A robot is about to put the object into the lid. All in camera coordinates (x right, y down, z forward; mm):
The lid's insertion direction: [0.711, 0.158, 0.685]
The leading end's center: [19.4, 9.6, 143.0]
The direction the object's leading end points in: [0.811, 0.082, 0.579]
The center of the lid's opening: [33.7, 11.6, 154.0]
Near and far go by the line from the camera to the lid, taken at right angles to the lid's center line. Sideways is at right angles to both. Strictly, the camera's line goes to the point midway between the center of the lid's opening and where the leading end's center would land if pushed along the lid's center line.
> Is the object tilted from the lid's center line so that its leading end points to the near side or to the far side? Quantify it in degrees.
near side, 8°
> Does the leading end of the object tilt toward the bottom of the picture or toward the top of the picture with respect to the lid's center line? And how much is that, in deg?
up, 5°
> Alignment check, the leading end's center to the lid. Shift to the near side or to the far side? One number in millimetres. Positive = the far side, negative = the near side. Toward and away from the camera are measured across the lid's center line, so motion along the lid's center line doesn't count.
-1.9
